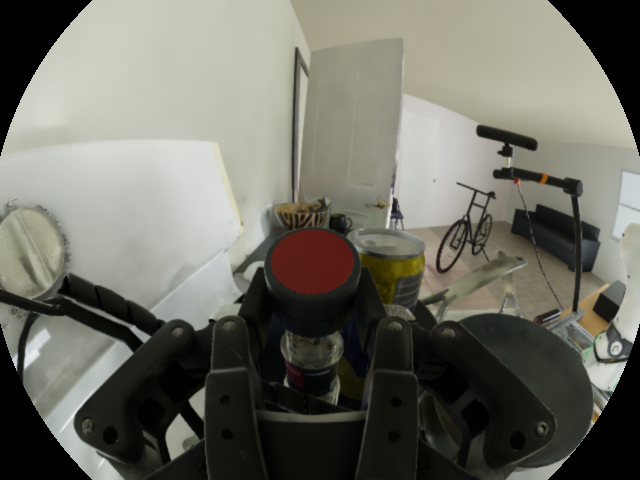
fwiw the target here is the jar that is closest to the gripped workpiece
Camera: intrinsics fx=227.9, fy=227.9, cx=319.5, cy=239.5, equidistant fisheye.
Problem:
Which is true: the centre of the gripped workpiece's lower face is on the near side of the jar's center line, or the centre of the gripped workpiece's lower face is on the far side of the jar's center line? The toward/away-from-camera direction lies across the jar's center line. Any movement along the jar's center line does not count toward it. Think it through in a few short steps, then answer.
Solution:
Lower end at (312,299), jar at (312,328)
Gap along the axis ≈ 26.4 mm
Pushed straight on, it lands at (312,335)
Its miss has a component of 6.5 px to the near side
Scale that way ≈ 1.12 px/mm
Offset = 6.5 / 1.12 = 5.8 mm
So: near side

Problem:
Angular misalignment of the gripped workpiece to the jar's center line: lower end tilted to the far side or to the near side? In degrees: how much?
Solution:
far side, 26°

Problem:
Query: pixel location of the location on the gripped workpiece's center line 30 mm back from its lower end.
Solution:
(312,264)

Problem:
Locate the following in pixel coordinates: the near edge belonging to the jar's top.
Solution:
(312,348)

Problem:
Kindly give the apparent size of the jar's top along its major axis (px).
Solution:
54 px

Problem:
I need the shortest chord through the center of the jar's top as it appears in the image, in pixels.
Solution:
36 px

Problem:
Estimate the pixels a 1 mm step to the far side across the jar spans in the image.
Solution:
1.1

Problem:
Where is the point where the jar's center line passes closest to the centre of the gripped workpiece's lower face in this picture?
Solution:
(312,293)
